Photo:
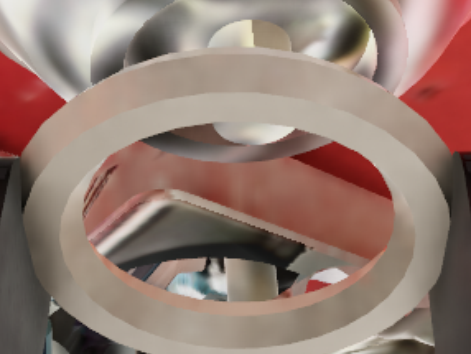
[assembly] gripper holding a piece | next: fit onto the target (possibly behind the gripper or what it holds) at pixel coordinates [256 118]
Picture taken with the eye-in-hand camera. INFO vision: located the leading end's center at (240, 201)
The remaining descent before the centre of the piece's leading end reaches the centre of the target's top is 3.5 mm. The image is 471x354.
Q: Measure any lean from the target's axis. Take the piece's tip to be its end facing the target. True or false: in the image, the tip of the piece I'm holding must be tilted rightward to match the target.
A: False
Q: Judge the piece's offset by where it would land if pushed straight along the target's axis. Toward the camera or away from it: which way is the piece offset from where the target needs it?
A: Away
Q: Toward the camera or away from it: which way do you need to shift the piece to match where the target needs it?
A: Toward
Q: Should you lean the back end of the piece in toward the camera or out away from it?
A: away
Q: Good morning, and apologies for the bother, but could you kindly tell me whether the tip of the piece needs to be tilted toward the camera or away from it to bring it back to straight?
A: Toward
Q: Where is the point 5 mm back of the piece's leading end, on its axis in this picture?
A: (239, 243)
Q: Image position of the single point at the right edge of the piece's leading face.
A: (452, 192)
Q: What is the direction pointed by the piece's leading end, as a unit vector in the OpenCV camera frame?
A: [-0.02, -0.64, 0.77]
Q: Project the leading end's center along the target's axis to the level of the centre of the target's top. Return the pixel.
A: (237, 170)
